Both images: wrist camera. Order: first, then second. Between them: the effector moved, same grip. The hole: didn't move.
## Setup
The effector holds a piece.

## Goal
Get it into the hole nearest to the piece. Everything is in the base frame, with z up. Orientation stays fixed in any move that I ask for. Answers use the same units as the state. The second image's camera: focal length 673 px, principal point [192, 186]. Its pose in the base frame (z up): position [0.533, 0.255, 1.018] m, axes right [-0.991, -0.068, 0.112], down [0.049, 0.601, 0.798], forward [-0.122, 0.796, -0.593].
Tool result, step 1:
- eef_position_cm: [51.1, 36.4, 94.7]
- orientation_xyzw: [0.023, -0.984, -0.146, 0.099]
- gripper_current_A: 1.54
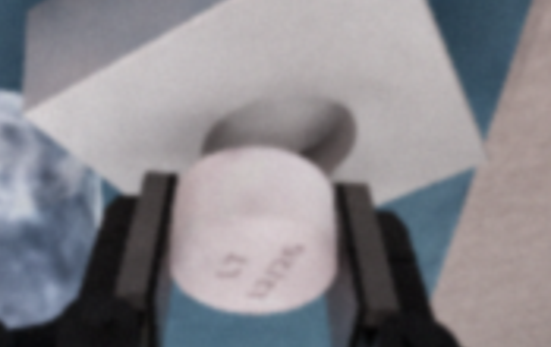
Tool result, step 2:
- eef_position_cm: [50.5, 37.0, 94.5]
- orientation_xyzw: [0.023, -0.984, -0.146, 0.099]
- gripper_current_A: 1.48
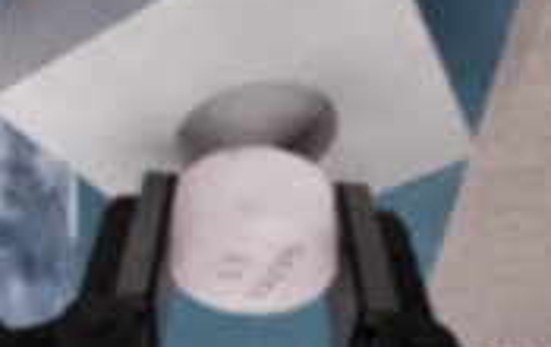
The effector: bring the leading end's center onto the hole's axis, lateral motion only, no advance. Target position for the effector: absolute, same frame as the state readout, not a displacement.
[50.3, 36.7, 94.5]
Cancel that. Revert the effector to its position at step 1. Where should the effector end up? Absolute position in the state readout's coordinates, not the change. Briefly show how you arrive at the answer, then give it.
Now at [50.5, 37.0, 94.5]
Move by [0.6, -0.6, 0.2]
x: 50.5 + 0.6 = 51.1
y: 37.0 - 0.6 = 36.4
z: 94.5 + 0.2 = 94.7
Answer: [51.1, 36.4, 94.7]
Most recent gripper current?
1.48 A
